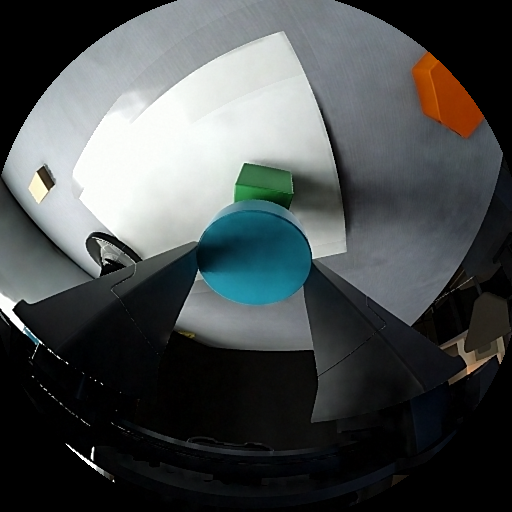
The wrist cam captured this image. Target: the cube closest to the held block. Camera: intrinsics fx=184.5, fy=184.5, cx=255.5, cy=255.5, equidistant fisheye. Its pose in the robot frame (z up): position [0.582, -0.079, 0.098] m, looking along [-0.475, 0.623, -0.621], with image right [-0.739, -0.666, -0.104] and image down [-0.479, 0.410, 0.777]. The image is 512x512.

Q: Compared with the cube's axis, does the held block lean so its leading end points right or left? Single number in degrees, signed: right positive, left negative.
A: -1

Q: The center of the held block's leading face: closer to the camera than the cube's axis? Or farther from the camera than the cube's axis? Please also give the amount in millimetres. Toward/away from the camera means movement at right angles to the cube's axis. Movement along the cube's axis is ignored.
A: farther, 14.0 mm
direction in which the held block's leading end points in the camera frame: [0.05, -0.57, 0.82]

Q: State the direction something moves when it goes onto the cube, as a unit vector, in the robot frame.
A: [0.00, 0.00, -1.00]

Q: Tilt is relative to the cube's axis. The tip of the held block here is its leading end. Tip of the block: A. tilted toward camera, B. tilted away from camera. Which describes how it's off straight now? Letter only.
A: B

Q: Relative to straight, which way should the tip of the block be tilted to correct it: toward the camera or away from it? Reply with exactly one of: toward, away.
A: toward
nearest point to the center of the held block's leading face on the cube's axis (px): x=257, y=228
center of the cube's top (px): x=260, y=212

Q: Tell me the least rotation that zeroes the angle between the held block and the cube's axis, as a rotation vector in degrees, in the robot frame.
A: [-14, -9, 0]
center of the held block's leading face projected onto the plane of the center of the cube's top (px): x=257, y=232
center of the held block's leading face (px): x=255, y=249
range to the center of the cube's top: 9.0 cm
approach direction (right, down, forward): [0.10, -0.78, 0.62]
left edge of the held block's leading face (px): x=204, y=242

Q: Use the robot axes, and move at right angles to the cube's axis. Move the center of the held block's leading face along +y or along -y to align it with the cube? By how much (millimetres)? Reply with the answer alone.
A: -y, 11.1 mm
